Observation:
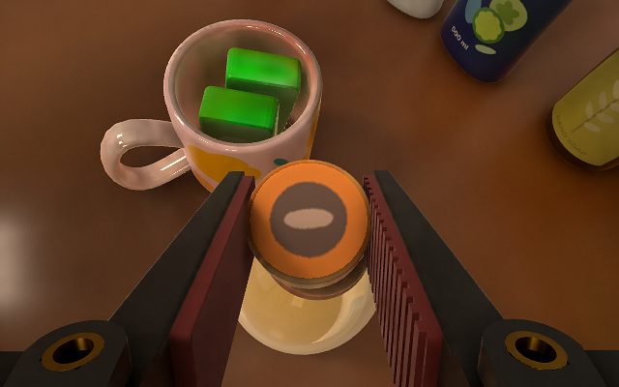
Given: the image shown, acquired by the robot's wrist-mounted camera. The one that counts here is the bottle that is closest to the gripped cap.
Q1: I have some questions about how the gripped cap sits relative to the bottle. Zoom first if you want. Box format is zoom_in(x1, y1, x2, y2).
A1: zoom_in(130, 120, 390, 380)
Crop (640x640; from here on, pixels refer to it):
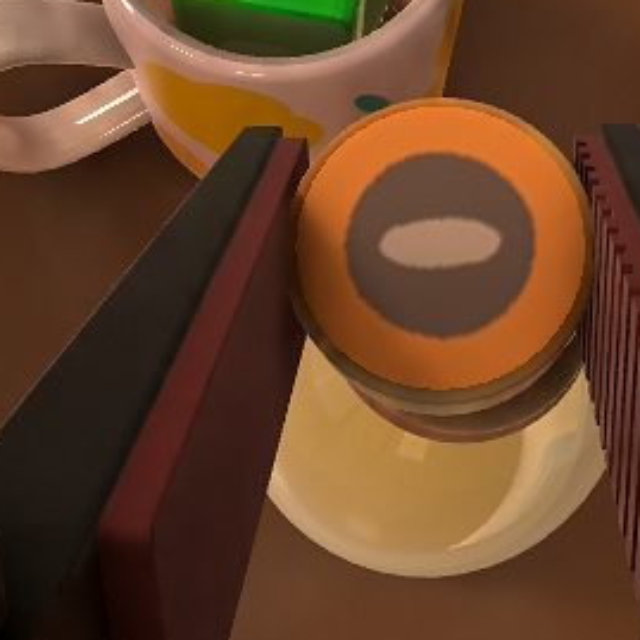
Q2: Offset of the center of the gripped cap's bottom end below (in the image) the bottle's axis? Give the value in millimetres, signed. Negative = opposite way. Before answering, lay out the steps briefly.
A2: Leading end at [441, 268], bottle at [465, 295]
Gap along the axis ≈ 12.3 mm
Pushed straight on, it lands at [432, 293]
Its miss has a component of 1.0 px up in the image
Scale that way ≈ 7.89 px/mm
Offset = 1.0 / 7.89 = 0.1 mm
Answer: -0.1
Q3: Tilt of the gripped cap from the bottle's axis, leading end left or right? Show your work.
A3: Leading end at [441, 268]
10 mm back along its center line: [440, 250]
If it were straight, that would be at [450, 244]
The difference has a component of 9.9 px left
At about 9.57 px/mm, that's 9.9 / 9.57 = 1.0 mm
Its tail end leans asin(1.0 / 10) = 6° that way, so its leading end points right
Answer: Right
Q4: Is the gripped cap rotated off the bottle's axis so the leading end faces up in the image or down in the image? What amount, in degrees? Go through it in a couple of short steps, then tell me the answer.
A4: Leading end at [441, 268]
10 mm back along its center line: [440, 250]
If it were straight, that would be at [450, 244]
The difference has a component of 6.1 px down in the image
At about 9.27 px/mm, that's 6.1 / 9.27 = 0.7 mm
Its tail end leans asin(0.7 / 10) = 4° that way, so its leading end points up in the image
Answer: 4 degrees up
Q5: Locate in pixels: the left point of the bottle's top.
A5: [330, 292]
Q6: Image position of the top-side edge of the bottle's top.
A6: [464, 168]
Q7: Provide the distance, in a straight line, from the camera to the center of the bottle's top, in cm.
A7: 13.2 cm
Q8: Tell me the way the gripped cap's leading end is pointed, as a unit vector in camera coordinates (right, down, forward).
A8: [0.01, 0.27, 0.96]
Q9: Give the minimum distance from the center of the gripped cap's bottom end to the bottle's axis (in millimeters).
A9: 4.2
